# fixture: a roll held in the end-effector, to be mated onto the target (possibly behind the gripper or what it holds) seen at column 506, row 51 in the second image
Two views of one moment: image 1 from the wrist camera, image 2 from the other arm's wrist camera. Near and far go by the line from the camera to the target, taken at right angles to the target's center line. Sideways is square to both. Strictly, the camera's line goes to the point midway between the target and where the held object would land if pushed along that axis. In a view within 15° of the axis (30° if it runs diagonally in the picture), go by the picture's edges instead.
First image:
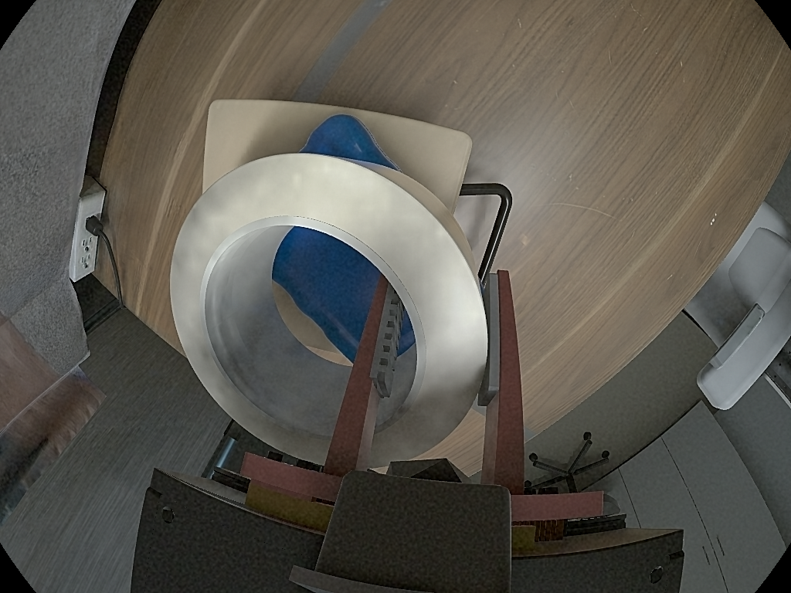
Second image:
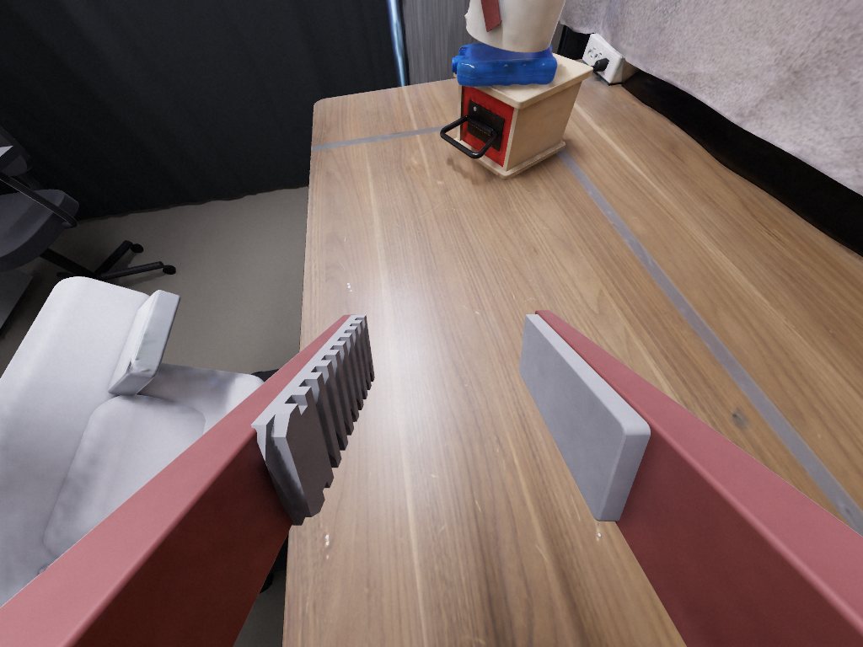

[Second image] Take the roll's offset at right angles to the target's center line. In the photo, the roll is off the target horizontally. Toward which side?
The left side

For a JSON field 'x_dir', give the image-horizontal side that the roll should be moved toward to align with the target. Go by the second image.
right

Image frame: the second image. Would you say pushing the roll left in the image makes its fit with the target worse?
Yes

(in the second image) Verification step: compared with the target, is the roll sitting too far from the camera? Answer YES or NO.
YES

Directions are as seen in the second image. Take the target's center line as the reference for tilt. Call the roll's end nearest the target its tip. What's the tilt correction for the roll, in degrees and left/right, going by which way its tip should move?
9° right

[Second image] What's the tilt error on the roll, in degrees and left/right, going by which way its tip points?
9° left

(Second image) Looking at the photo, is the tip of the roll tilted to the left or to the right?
To the left.
